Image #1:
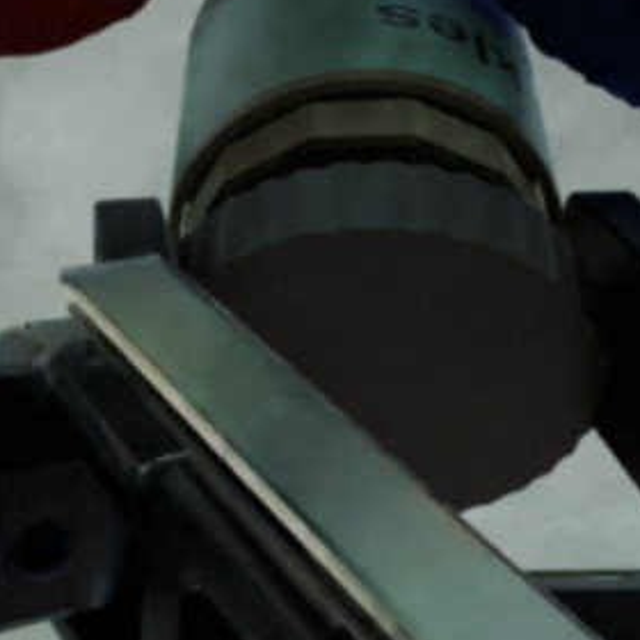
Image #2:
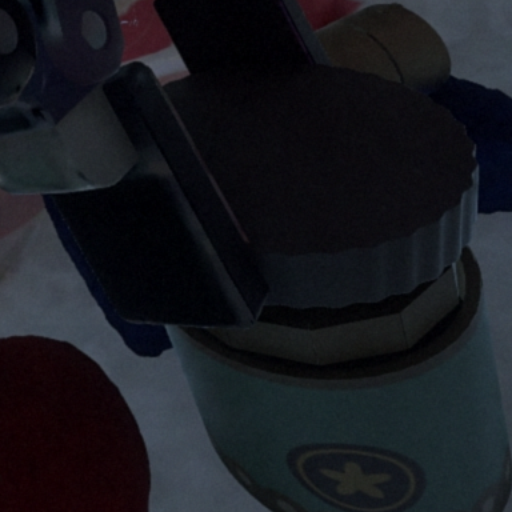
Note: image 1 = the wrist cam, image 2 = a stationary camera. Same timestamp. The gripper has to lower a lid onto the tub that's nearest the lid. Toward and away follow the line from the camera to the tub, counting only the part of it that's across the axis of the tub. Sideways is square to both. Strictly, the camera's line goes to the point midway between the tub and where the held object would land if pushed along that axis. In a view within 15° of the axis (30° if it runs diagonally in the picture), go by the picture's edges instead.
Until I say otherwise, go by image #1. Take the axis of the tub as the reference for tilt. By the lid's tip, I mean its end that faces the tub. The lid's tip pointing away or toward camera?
toward
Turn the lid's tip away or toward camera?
away
